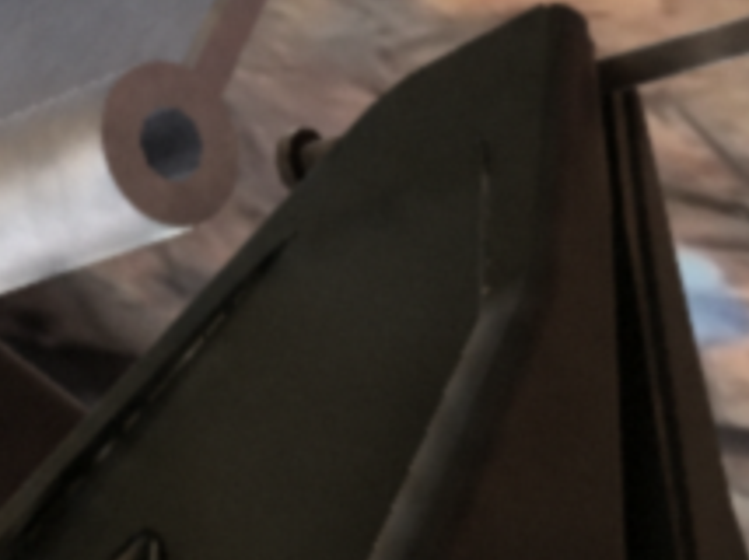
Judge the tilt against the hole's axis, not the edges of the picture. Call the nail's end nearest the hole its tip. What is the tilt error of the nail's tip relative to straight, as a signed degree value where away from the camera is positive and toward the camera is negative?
-10°
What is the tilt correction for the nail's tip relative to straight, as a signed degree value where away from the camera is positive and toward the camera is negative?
+10°
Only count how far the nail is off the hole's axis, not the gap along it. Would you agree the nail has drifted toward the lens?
Yes
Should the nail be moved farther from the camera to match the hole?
Yes
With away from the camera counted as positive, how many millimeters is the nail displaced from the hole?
-5 mm
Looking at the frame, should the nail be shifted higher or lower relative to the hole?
Higher
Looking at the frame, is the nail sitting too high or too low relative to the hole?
Too low
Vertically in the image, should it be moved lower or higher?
Higher
